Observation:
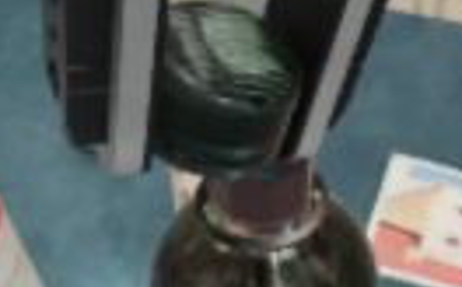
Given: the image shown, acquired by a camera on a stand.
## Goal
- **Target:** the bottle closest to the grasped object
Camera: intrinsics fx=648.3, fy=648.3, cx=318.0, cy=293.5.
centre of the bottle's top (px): (260, 144)
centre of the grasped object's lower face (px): (206, 125)
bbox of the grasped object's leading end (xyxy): [130, 76, 277, 180]
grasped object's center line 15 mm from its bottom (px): (223, 61)
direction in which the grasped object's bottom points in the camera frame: [-0.32, 0.56, 0.76]
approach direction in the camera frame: [-0.05, 0.56, 0.83]
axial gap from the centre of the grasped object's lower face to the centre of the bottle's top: 11.2 mm
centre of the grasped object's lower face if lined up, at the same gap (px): (258, 103)
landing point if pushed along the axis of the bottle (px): (211, 167)
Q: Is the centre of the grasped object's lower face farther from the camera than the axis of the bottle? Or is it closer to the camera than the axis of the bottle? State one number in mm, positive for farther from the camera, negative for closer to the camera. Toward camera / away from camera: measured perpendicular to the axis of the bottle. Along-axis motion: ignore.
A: -6.0
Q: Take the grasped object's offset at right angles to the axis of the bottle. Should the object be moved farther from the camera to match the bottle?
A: Yes
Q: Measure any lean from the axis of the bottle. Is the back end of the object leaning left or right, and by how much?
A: Right, 16°
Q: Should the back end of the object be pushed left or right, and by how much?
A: Left, 16°
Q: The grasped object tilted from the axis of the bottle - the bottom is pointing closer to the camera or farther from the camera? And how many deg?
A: 0 degrees
